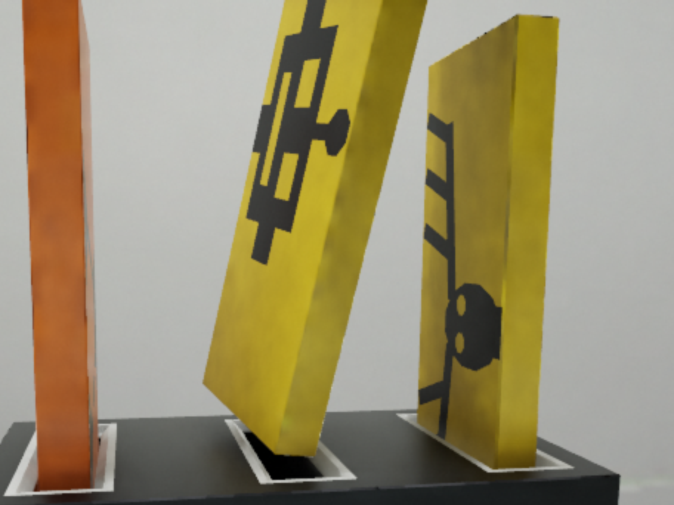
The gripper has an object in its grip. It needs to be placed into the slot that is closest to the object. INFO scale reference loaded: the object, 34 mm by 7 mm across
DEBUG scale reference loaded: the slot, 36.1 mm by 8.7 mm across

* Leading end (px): (252,417)
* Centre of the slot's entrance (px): (281,445)
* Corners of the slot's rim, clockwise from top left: (234,421), (289,419), (342,475), (271,479)
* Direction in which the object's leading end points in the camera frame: [-0.22, 0.96, 0.19]
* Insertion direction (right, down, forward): [-0.01, 0.99, 0.14]
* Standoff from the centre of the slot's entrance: 4.7 mm
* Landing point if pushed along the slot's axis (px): (252,445)
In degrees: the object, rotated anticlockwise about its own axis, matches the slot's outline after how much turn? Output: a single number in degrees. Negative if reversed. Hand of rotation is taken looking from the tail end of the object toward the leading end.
-13
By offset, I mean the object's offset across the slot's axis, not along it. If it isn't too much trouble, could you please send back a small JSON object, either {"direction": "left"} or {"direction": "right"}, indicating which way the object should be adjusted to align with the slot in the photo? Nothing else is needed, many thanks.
{"direction": "right"}
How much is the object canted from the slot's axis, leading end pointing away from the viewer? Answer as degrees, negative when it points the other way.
4
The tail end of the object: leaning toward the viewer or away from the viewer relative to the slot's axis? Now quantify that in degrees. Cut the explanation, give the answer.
Toward, 4 degrees
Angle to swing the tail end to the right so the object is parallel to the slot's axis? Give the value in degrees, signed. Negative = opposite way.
-12
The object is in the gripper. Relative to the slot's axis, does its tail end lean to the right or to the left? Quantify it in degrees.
Right, 12 degrees
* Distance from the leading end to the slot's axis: 4.8 mm
